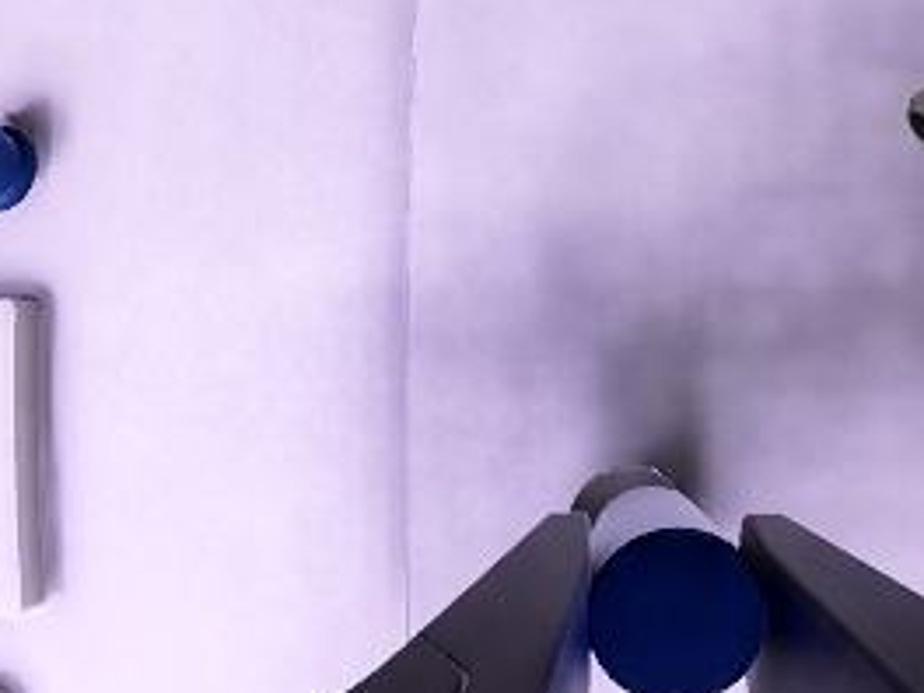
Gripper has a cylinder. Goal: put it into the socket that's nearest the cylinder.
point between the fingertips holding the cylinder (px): (648, 561)
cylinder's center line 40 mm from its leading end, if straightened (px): (676, 608)
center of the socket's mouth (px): (630, 526)

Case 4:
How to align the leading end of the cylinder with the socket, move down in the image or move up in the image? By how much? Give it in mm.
up, 2.2 mm
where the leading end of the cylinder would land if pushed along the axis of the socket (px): (649, 542)
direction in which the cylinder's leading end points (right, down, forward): [0.01, -0.02, 1.00]
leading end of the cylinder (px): (650, 546)

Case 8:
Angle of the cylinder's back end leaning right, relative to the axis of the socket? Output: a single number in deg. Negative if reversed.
-1
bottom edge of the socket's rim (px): (629, 588)
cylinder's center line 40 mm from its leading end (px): (671, 599)

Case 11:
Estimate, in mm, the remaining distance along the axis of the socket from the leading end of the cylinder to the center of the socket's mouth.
Hard to tell from nearly end-on: probably 0 to 7 mm. A look from the side would settle it.
